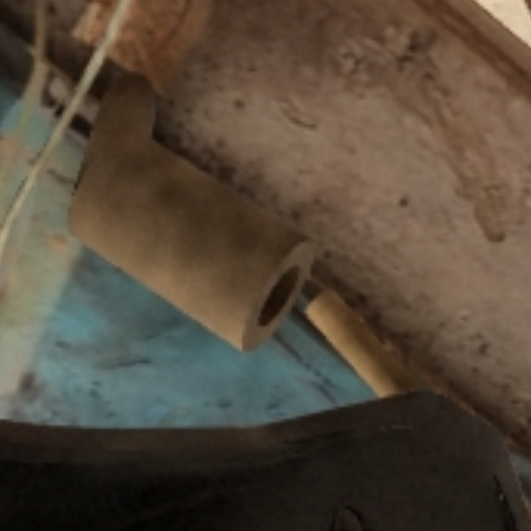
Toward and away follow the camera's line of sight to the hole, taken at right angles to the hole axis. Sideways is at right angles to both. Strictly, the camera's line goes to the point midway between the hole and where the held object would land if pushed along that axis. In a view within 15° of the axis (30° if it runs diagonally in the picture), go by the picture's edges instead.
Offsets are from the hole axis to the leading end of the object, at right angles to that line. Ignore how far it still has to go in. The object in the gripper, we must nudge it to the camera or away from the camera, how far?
Away from the camera, 8.1 mm.
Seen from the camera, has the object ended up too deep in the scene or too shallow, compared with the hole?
Too shallow
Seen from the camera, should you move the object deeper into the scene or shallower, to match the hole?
Deeper
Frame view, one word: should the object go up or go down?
down
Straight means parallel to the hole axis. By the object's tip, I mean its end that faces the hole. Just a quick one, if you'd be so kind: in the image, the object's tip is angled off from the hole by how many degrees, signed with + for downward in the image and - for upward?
-14.5°
